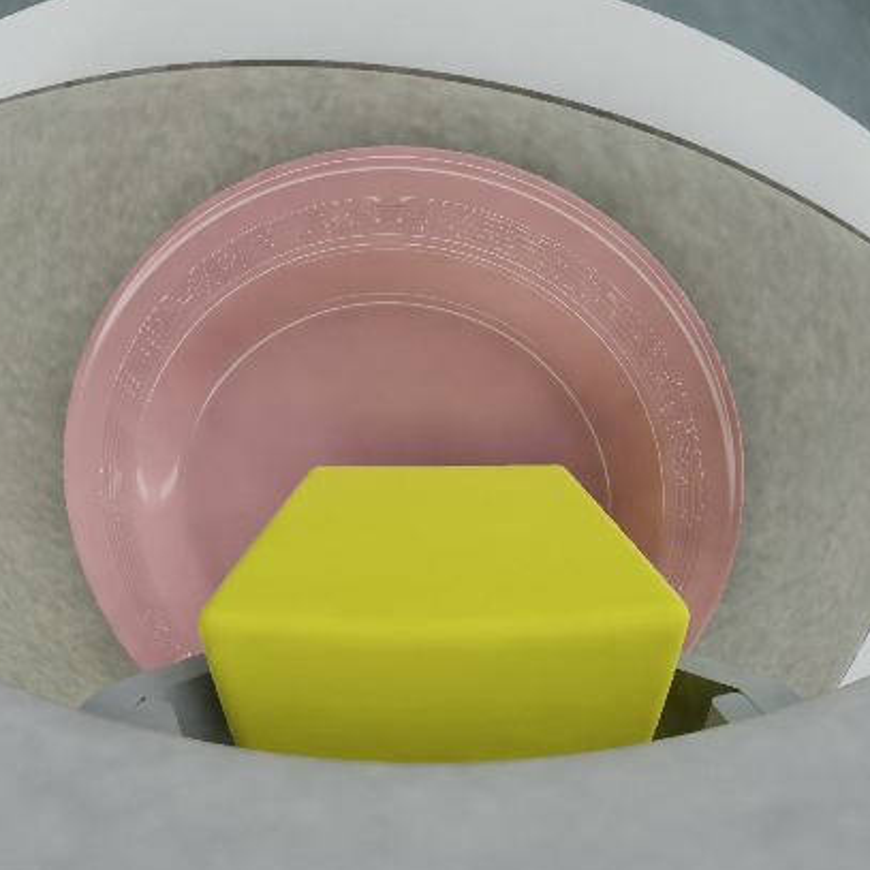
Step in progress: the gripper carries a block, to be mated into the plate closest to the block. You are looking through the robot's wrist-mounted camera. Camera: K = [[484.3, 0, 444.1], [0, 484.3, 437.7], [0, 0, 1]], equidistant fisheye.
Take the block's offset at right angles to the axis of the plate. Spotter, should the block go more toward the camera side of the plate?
Yes
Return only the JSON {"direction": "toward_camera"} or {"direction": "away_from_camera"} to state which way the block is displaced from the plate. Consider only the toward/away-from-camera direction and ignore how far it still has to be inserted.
{"direction": "away_from_camera"}
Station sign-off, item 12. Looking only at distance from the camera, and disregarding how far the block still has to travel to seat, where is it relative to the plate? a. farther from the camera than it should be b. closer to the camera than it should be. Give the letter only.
a
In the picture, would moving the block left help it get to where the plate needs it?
Yes
